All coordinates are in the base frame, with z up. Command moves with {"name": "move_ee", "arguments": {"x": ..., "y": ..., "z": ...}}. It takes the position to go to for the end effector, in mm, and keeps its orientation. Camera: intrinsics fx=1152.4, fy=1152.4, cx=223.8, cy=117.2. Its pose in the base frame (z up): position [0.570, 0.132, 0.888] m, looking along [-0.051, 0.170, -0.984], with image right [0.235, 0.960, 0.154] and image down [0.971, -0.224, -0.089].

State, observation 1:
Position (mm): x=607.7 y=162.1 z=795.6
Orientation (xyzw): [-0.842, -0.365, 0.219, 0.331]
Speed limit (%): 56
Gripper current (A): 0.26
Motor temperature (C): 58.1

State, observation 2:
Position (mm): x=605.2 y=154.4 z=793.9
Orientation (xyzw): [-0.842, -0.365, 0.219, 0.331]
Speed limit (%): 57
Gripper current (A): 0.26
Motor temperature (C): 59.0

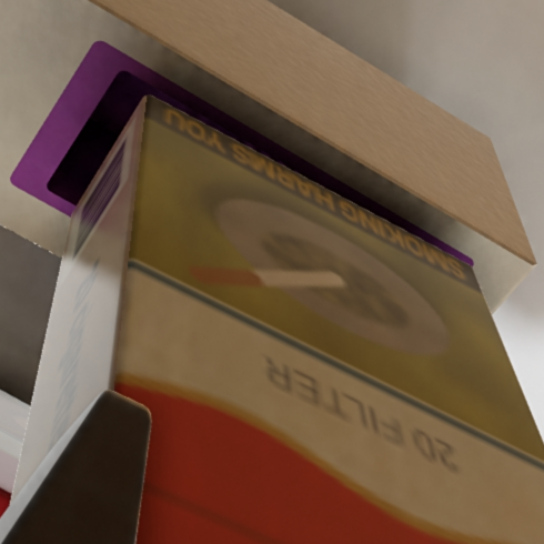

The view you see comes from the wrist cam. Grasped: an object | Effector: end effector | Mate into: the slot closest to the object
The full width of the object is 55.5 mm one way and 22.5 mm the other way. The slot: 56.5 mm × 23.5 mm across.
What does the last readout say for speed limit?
57%

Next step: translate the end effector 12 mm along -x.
{"name": "move_ee", "arguments": {"x": 593.2, "y": 154.4, "z": 793.9}}

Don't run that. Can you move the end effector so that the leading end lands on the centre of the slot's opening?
{"name": "move_ee", "arguments": {"x": 601.8, "y": 151.7, "z": 786.5}}
